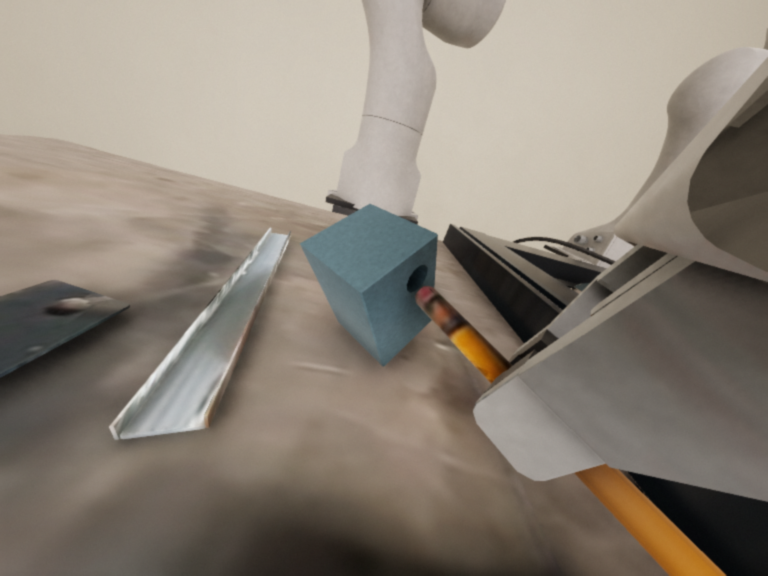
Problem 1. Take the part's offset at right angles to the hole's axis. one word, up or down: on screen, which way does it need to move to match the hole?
up
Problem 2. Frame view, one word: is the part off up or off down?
down
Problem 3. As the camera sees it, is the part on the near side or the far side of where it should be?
the far side
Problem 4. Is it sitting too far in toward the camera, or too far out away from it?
Too far out away from it
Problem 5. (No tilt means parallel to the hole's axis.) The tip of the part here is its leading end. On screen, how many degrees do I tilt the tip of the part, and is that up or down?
12°, down
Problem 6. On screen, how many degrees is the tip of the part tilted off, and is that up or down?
12°, up
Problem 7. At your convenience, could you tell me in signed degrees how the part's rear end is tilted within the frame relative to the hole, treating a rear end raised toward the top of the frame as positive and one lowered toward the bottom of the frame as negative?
-12°
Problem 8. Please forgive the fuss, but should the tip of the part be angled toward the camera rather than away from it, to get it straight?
No
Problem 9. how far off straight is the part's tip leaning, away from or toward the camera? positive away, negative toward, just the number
-6°
